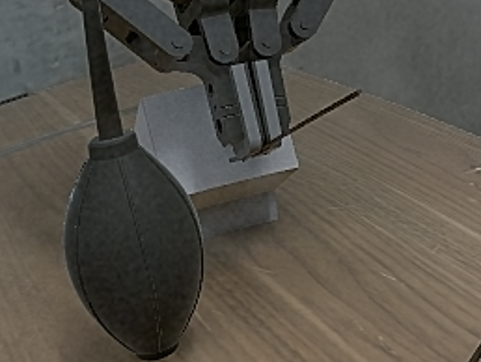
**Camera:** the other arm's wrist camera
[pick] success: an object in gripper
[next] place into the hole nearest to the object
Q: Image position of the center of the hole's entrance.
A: [249, 155]
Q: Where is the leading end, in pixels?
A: [258, 152]
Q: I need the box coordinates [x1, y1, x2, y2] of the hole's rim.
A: [228, 148, 270, 163]
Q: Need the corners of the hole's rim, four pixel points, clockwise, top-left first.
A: [228, 158], [269, 148], [270, 153], [229, 163]
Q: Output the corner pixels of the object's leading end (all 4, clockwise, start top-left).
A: [239, 160], [274, 141], [275, 144], [241, 163]
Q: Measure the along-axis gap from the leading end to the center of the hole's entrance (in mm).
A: 5.9 mm
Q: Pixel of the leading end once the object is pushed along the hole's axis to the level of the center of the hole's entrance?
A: [255, 155]
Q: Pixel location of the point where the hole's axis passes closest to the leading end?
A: [252, 152]
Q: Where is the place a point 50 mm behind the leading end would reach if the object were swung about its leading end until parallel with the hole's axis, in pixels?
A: [287, 117]
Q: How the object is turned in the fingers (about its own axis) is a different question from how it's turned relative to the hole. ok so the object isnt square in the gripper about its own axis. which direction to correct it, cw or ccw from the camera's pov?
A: cw
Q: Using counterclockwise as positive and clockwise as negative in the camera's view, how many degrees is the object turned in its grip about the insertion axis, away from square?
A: +17°
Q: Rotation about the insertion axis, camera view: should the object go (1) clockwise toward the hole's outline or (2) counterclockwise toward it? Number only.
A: 1
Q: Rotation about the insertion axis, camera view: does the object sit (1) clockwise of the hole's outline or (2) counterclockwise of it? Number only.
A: 2
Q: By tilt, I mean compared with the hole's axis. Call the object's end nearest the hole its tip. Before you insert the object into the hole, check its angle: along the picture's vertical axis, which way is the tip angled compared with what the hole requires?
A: Up
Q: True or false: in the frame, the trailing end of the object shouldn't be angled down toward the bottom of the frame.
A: True
